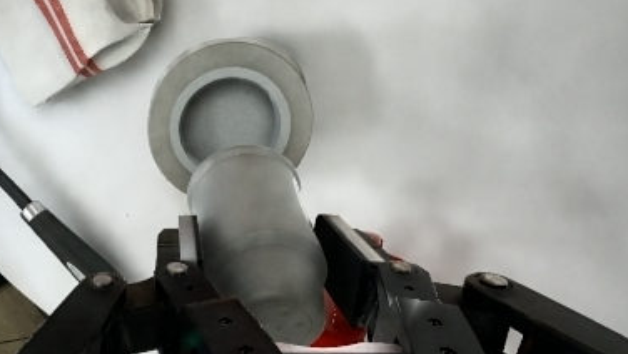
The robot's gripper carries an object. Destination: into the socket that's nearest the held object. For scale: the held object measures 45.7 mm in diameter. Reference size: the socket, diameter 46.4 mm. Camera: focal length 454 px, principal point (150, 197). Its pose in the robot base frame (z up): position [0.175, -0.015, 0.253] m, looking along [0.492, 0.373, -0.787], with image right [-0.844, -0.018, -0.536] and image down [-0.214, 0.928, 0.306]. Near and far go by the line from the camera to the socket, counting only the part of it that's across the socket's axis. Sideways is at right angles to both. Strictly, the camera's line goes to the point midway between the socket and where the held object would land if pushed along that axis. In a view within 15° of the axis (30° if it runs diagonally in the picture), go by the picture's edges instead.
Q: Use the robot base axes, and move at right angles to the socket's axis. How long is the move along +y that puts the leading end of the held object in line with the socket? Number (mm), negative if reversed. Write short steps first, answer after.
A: Move right ≈ 7.5 mm, along [-0.74, -0.51, -0.45]
Move to the far side ≈ -18.2 mm, along [-0.43, 0.86, -0.26]
y: 7.5 × -0.51 + -18.2 × 0.86 = -19.5 mm
=> -19.5
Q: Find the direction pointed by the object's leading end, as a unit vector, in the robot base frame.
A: [0.50, -0.20, -0.84]
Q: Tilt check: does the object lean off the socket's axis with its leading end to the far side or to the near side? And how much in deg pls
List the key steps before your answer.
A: If it were straight, the object would be seen about 24° from end-on
It's seen about 34° from end-on
Its rear end leans 34 - 24 = 10° to the far side, so its leading end points to the near side
=> Near side, 10 deg
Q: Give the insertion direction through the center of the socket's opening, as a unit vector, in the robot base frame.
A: [0.52, 0.00, -0.86]
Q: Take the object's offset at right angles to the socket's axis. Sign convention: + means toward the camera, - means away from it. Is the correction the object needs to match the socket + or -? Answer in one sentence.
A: The correction is +.
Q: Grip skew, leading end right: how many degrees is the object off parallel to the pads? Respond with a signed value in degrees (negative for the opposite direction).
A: 1
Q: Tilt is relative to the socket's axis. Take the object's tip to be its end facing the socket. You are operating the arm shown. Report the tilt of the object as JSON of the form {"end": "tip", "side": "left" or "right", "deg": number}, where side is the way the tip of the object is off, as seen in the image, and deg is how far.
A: {"end": "tip", "side": "right", "deg": 6}
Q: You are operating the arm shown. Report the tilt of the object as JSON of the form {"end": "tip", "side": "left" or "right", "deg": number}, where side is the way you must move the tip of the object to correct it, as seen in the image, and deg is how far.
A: {"end": "tip", "side": "left", "deg": 6}
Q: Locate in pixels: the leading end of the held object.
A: (242, 192)
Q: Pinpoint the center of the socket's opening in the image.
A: (229, 128)
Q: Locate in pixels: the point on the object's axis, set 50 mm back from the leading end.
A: (263, 277)
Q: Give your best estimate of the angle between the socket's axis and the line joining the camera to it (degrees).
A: 16 deg
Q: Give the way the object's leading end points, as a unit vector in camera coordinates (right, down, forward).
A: [0.04, -0.55, 0.83]
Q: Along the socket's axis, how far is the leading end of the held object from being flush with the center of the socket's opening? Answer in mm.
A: Hard to tell from this far: probably 17 to 39 mm. A closer look would help.
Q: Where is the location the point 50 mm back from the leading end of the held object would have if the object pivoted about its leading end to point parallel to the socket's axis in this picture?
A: (269, 251)
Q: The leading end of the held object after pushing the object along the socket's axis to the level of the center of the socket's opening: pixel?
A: (232, 169)
